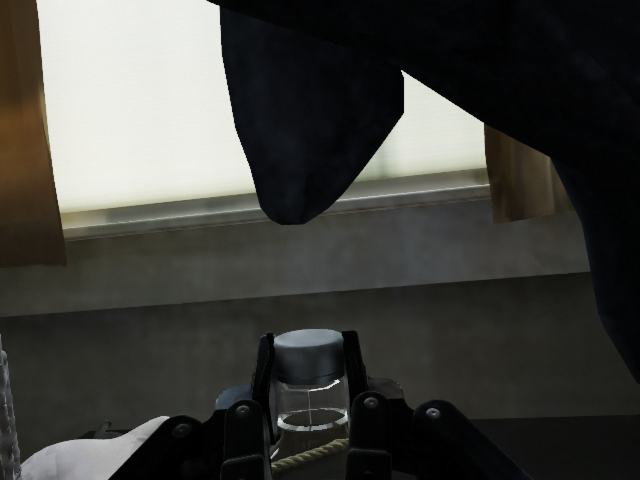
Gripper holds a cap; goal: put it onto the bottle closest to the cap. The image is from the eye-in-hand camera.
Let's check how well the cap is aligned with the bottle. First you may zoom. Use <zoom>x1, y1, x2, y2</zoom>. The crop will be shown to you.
<zoom>220, 280, 350, 410</zoom>
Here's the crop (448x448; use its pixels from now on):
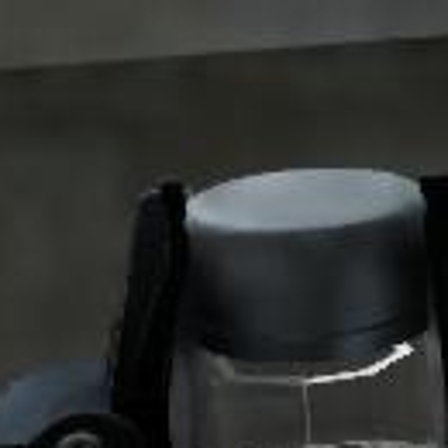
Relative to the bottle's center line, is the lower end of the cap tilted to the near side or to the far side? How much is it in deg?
4° to the far side
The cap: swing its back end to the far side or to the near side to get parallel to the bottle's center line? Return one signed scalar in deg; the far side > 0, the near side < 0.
4
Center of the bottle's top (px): [312, 354]
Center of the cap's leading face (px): [312, 318]
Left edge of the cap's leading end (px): [185, 328]
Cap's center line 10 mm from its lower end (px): [306, 232]
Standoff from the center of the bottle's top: 5 mm
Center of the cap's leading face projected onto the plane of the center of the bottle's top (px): [315, 362]
